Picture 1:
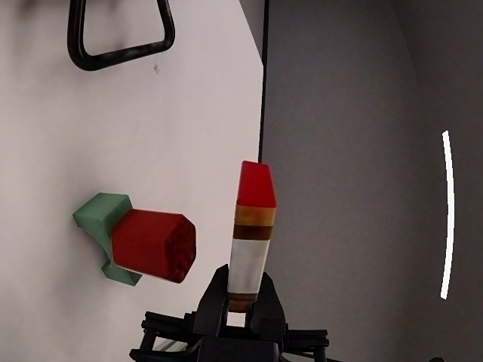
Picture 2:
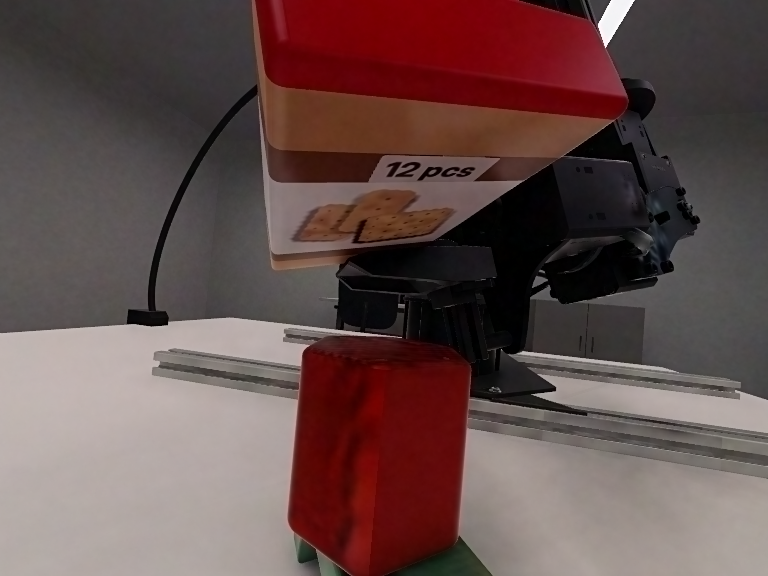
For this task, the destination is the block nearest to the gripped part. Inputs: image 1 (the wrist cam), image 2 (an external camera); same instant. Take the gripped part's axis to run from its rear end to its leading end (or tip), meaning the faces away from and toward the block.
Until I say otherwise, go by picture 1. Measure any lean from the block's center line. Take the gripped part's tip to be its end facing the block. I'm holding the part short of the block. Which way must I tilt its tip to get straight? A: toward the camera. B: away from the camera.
B
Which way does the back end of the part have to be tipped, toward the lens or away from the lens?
Toward the lens
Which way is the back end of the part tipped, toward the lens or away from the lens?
Away from the lens
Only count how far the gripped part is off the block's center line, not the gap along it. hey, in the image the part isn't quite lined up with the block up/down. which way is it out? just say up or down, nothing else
up
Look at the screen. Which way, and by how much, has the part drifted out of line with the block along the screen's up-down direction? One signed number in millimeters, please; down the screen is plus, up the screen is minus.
-10.5 mm
